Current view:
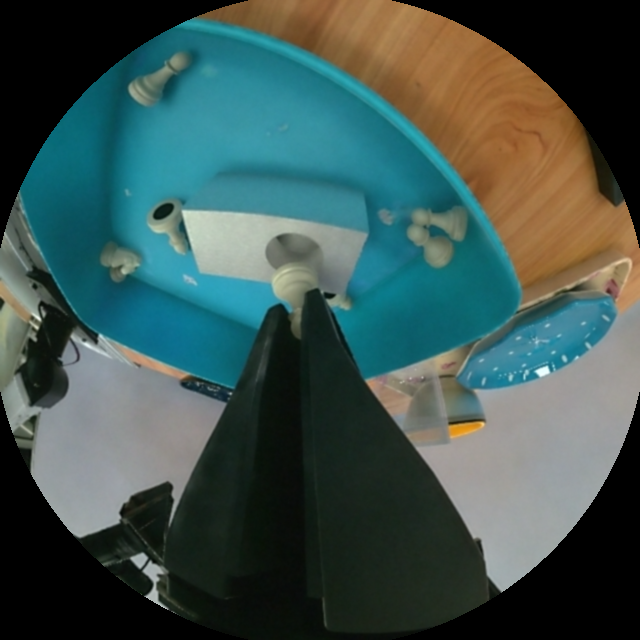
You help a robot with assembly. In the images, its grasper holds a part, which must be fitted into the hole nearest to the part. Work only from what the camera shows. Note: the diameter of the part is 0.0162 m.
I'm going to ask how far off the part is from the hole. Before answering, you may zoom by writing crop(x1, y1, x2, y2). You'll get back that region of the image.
crop(230, 220, 350, 340)
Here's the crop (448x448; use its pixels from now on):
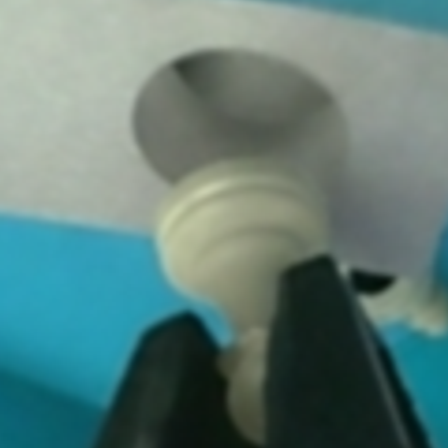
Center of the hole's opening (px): (239, 136)
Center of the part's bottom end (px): (239, 216)
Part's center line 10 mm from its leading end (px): (256, 298)
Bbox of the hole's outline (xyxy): [131, 47, 350, 212]
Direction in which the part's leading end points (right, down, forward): [-0.22, -0.84, 0.50]
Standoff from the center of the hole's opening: 6 mm
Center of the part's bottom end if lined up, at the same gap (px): (229, 177)
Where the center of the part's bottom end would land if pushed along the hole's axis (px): (248, 176)
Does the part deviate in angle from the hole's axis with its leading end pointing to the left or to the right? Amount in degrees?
18° left
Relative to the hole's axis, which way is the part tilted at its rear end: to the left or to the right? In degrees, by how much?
18° right
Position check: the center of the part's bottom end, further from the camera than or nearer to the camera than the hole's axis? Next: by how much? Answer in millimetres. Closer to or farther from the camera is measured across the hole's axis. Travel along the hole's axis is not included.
5 mm further
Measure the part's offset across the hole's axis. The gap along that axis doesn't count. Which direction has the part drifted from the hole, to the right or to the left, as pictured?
It has drifted to the right.
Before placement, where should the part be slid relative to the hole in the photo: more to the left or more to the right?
It should be slid more to the left.
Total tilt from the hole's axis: 18°
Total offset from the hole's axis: 5 mm
